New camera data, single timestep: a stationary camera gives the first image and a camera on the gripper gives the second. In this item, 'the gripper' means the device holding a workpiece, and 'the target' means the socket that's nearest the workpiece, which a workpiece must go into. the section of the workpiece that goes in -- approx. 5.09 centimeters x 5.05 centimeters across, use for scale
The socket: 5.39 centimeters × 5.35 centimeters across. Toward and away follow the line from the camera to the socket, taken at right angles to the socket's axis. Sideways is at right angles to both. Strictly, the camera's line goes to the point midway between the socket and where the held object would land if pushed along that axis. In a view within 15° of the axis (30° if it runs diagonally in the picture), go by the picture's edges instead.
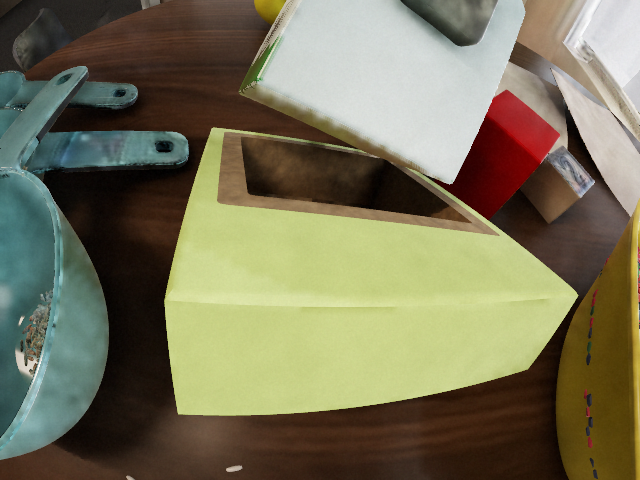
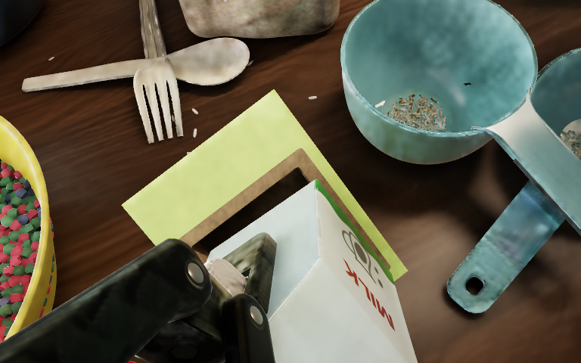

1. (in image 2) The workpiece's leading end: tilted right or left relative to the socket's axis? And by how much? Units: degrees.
12° right
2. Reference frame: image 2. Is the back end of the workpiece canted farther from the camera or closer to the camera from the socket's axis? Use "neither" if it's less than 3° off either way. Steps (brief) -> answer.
Leading end at [301, 262]
50 mm back along its center line: [301, 354]
If it were straight, that would be at [324, 314]
The difference has a component of 31.4 px farther from the camera
At about 3.31 px/mm, that's 31.4 / 3.31 = 9.5 mm
Its back end leans asin(9.5 / 50) = 11° that way, so its leading end points closer to the camera
Answer: Farther
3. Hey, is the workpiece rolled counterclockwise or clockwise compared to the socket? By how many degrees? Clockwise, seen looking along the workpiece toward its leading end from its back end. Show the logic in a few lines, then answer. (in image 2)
Across its leading end, its midline runs from [250, 295] to [356, 227]
Matched to the socket, that would run from [250, 294] to [357, 228]
So it's rolled about 1° counterclockwise
Answer: 1° counterclockwise
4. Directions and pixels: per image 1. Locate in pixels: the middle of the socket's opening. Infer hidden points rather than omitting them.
[341, 170]
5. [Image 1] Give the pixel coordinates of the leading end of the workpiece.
[329, 129]
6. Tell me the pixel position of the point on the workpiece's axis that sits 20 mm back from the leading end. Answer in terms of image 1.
[360, 65]
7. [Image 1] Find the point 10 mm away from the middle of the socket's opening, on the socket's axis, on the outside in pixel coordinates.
[350, 135]
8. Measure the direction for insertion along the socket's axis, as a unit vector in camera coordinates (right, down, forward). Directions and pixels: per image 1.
[-0.22, 0.87, 0.44]
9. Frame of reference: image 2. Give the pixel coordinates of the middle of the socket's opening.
[284, 257]
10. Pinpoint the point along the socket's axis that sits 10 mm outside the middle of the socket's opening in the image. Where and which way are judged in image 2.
[287, 265]
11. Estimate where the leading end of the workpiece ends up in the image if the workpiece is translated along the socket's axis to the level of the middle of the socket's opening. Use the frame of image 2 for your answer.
[298, 255]
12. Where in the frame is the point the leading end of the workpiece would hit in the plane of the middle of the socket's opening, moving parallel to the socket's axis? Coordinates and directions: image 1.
[321, 164]
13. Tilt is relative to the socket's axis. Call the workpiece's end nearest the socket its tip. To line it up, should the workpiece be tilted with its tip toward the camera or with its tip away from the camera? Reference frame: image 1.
Tilt it 12° with its tip away from the camera.
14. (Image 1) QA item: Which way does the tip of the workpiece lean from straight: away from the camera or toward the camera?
The tip leans 12° toward the camera.
